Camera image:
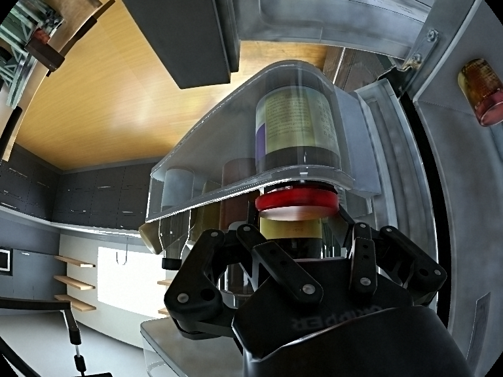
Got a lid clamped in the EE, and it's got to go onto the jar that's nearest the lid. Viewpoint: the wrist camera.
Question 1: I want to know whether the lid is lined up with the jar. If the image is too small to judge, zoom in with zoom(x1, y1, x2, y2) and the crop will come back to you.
zoom(220, 150, 390, 320)
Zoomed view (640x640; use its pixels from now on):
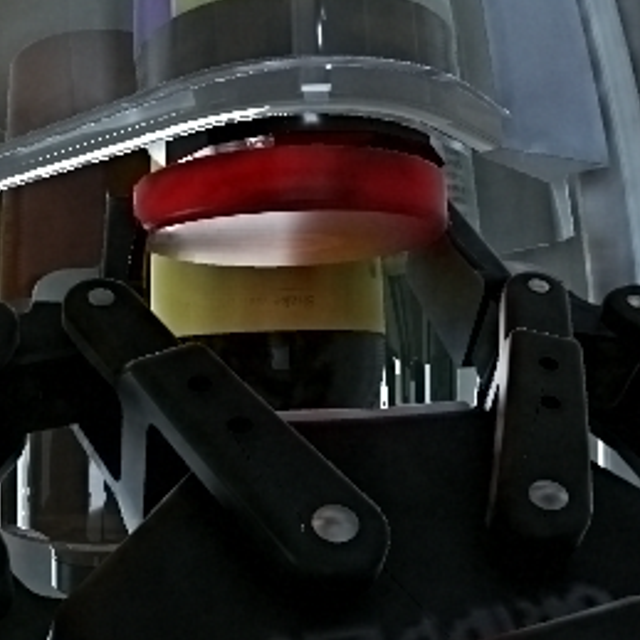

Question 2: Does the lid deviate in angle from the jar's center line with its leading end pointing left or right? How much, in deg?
1.1 degrees right

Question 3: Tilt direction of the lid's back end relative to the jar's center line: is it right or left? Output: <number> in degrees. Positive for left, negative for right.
1.1

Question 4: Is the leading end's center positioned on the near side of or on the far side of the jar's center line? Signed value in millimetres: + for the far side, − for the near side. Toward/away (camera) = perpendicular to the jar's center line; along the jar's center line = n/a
3.2

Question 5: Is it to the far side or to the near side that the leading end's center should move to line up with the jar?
near side

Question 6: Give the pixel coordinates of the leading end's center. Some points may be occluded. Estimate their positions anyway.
x=289, y=191

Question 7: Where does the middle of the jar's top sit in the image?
x=303, y=178

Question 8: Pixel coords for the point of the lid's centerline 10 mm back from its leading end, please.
x=291, y=238

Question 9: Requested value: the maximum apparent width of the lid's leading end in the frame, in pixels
311

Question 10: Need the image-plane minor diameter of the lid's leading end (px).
78

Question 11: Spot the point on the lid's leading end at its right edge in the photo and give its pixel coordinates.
x=443, y=183

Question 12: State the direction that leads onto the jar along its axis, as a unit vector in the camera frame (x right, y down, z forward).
[0.00, -0.95, 0.31]

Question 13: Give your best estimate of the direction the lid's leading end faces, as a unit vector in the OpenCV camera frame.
[0.02, -0.95, 0.30]

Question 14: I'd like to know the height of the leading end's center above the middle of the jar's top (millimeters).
1.7

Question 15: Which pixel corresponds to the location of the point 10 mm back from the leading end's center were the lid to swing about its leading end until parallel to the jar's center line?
x=292, y=238

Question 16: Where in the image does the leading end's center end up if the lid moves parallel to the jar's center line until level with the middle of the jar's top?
x=289, y=183
